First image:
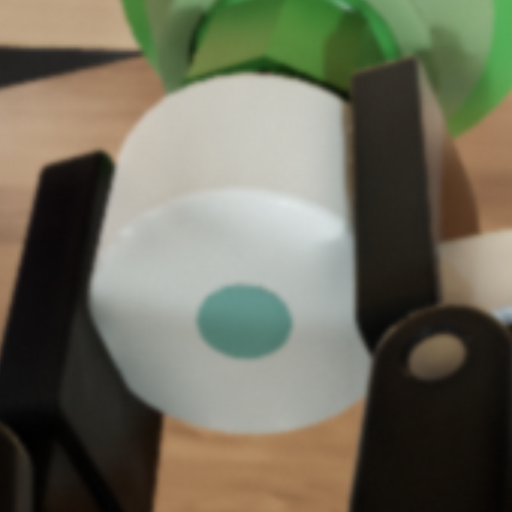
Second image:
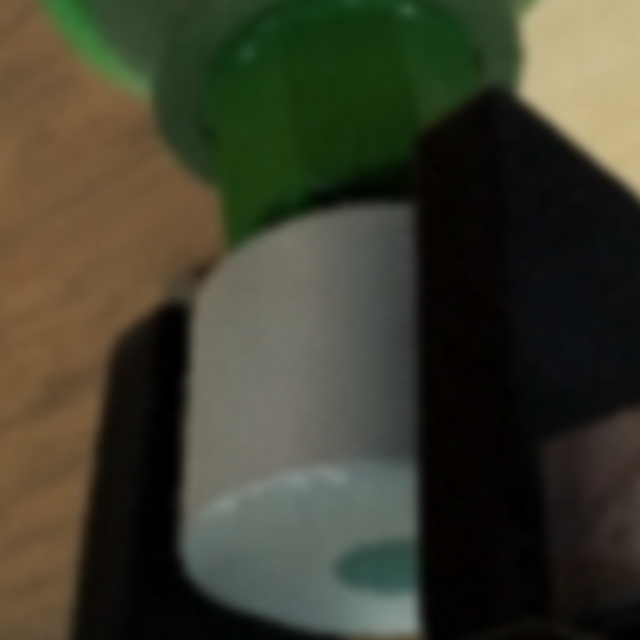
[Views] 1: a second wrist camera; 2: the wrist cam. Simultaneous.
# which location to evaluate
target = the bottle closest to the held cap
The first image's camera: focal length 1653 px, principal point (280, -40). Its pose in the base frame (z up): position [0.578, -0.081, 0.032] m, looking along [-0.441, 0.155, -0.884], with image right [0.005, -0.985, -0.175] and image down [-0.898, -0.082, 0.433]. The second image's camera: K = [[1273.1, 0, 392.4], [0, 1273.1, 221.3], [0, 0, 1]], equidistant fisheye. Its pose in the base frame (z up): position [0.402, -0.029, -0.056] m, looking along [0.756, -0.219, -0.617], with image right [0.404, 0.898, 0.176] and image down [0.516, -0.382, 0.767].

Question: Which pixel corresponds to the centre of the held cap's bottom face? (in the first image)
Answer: (257, 189)

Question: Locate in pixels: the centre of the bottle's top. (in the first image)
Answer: (267, 156)

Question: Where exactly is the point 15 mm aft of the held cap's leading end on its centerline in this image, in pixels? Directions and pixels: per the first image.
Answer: (248, 283)

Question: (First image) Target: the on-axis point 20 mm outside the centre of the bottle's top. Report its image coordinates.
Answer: (230, 266)

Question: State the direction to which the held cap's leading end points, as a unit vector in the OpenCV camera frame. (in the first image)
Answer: [0.05, -0.48, 0.87]

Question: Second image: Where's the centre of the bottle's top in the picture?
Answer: (376, 259)

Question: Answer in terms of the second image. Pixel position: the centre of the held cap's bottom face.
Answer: (388, 320)

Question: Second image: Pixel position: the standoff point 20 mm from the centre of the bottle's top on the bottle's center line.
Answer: (424, 479)

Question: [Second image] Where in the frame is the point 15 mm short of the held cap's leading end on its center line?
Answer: (395, 495)

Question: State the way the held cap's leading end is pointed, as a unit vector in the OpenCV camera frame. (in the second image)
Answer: [-0.04, -0.78, 0.62]

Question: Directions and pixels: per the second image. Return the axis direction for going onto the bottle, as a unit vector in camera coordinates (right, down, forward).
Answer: [-0.18, -0.77, 0.62]

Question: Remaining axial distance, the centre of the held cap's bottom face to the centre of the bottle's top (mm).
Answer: 6.1 mm

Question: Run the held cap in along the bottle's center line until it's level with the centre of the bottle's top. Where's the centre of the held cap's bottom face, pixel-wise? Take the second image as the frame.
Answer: (374, 257)

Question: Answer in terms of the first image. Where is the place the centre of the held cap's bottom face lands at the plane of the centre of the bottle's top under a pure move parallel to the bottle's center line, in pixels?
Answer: (267, 158)

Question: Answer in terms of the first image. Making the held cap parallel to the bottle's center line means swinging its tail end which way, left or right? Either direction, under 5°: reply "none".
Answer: left

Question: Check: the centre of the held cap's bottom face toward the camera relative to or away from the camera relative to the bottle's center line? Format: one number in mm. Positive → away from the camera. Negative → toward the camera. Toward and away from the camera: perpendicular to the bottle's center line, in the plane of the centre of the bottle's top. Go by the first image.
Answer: 0.3
